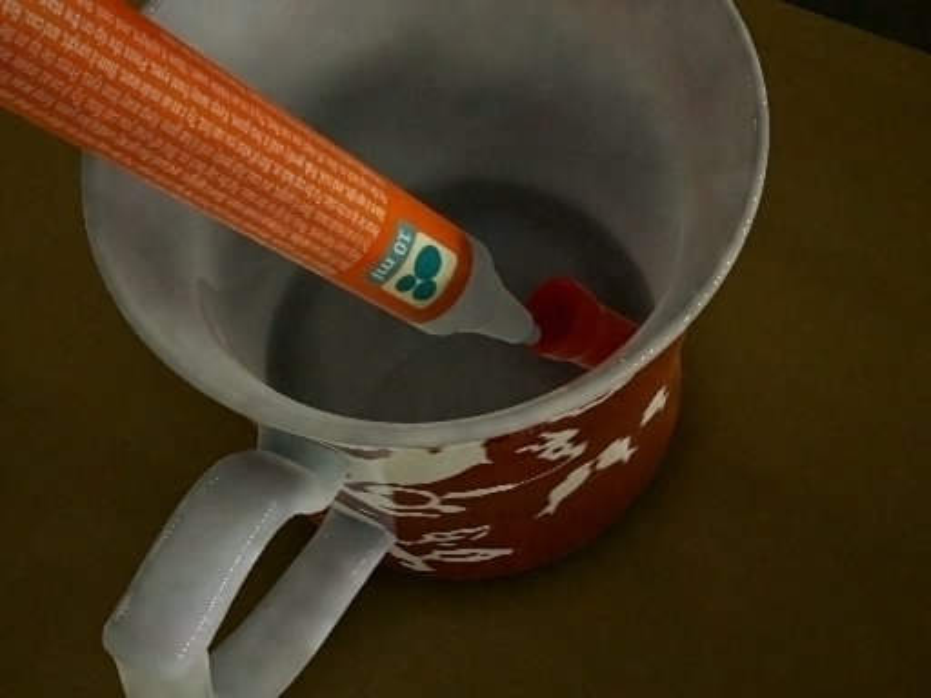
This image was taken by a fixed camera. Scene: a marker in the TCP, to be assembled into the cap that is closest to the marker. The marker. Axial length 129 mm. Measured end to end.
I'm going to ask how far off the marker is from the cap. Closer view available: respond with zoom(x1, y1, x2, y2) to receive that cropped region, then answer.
zoom(410, 140, 700, 430)
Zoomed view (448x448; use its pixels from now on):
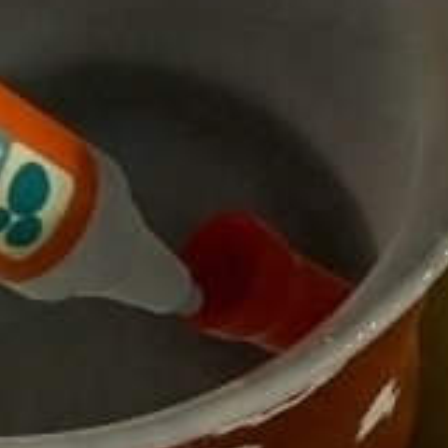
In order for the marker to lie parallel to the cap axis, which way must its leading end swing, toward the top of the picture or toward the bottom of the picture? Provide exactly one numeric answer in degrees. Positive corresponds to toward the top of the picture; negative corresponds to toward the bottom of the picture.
+4
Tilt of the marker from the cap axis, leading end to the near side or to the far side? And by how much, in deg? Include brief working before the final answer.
If it were straight, the marker would be seen about 46° from end-on
It's seen about 38° from end-on
Its rear end leans 46 - 38 = 8° to the near side, so its leading end points to the far side
Answer: far side, 8°
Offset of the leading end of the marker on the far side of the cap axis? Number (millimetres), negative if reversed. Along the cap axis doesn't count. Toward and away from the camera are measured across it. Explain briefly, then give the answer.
Leading end at (193, 302), cap at (218, 269)
Gap along the axis ≈ 8.6 mm
Pushed straight in, it lands at (240, 324)
Its miss has a component of 43.6 px to the near side
Scale that way ≈ 5.91 px/mm
Offset = 43.6 / 5.91 = 7.4 mm
Answer: -7.4
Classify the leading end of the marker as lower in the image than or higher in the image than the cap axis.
lower
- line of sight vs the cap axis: 46°
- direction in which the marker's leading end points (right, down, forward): [0.58, 0.31, 0.75]
